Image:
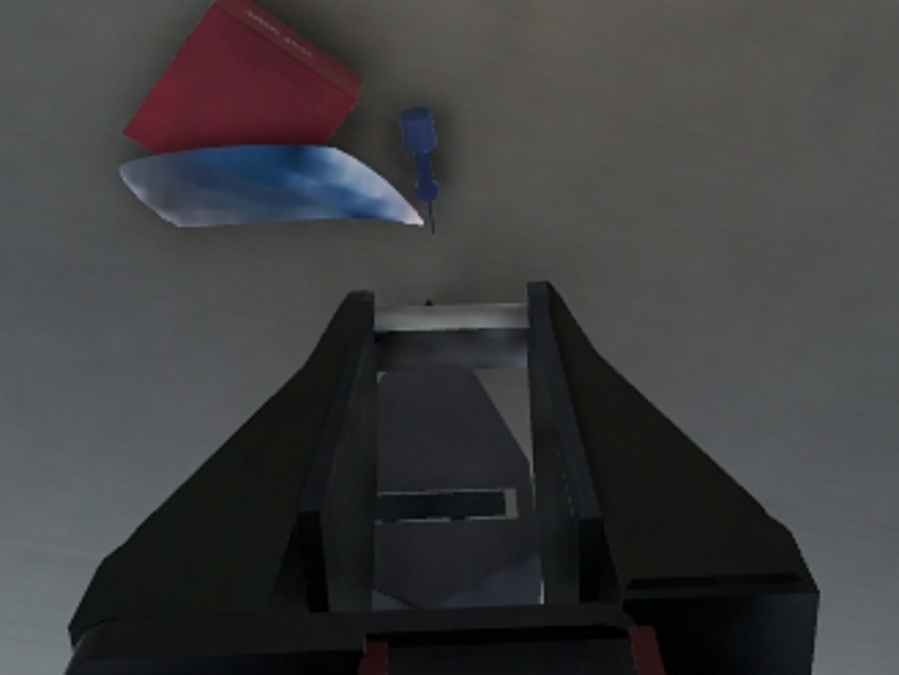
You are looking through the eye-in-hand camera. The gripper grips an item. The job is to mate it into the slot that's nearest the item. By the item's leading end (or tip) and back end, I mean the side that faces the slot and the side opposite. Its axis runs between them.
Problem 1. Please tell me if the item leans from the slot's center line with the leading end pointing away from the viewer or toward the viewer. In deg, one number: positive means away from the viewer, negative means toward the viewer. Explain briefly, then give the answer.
If it were straight, the item would be seen about 55° from end-on
It's seen about 41° from end-on
Its back end leans 55 - 41 = 14° toward the viewer, so its leading end points away from the viewer
=> 14

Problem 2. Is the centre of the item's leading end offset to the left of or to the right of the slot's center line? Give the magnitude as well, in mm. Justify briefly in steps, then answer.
Leading end at (455, 357), slot at (428, 506)
Gap along the axis ≈ 32.0 mm
Pushed straight in, it lands at (456, 488)
Its miss has a component of 28.6 px to the right
Scale that way ≈ 4.92 px/mm
Offset = 28.6 / 4.92 = 5.8 mm
=> right, 5.8 mm

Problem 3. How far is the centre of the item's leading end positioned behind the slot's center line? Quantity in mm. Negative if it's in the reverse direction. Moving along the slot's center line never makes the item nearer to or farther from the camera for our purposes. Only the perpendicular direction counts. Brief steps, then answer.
Leading end at (455, 357), slot at (428, 506)
Gap along the axis ≈ 32.0 mm
Pushed straight in, it lands at (456, 488)
Its miss has a component of 16.8 px away from the viewer
Scale that way ≈ 3.61 px/mm
Offset = 16.8 / 3.61 = 4.7 mm
=> 4.7

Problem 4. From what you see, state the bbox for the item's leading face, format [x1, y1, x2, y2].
[377, 343, 534, 372]

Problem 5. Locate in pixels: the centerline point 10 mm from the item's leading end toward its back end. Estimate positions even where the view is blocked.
(455, 321)

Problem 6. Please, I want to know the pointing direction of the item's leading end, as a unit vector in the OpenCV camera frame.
[-0.01, 0.82, 0.57]

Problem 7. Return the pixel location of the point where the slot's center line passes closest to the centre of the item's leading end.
(425, 372)

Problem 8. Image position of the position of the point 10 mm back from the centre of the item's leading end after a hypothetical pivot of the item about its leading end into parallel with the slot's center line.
(455, 313)
